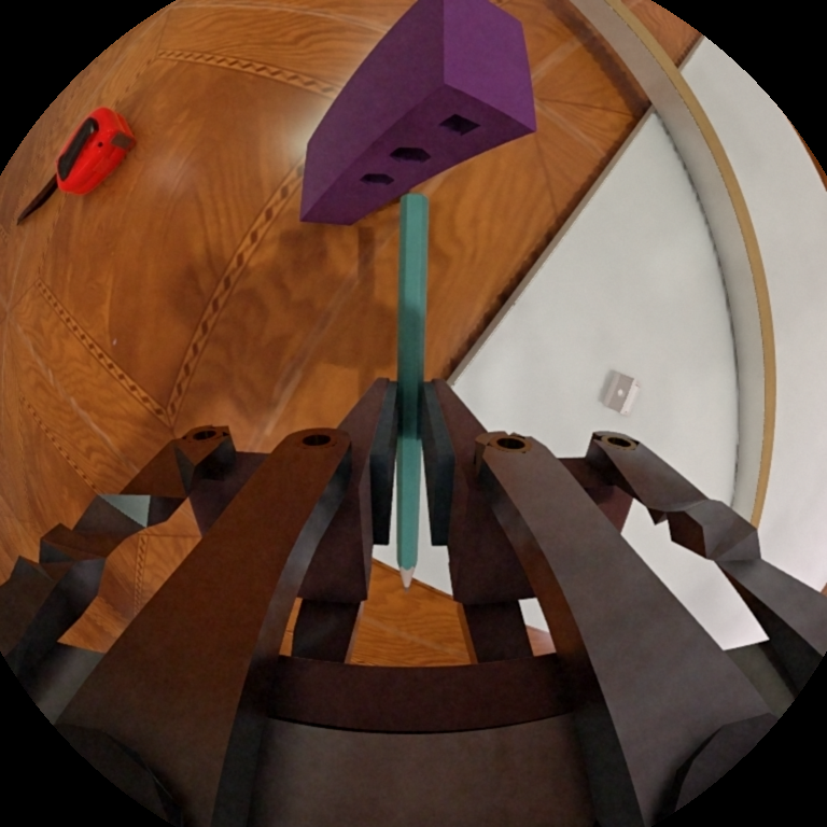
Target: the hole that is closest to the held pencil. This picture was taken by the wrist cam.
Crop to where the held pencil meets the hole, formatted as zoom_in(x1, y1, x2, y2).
zoom_in(330, 110, 510, 290)
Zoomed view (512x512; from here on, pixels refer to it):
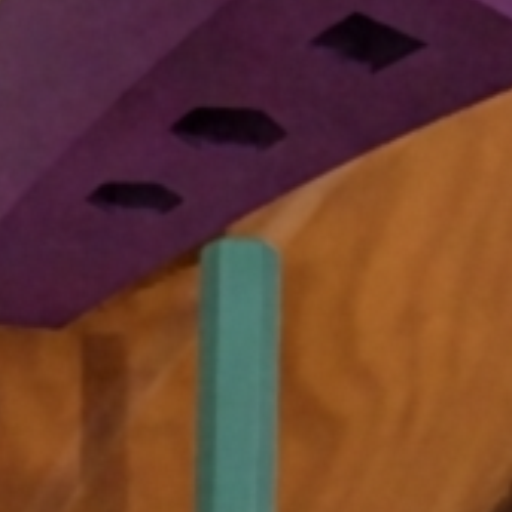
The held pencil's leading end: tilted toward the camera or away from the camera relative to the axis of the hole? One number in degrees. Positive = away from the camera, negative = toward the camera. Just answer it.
-2
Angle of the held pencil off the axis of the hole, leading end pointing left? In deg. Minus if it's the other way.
1
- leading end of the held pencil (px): (240, 248)
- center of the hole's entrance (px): (228, 131)
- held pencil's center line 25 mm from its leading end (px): (235, 459)
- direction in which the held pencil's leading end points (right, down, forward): [0.02, -0.95, -0.32]
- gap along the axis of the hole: 15 mm
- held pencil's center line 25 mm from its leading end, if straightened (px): (233, 458)
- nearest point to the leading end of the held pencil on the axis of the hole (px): (223, 242)
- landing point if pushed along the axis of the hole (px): (244, 138)
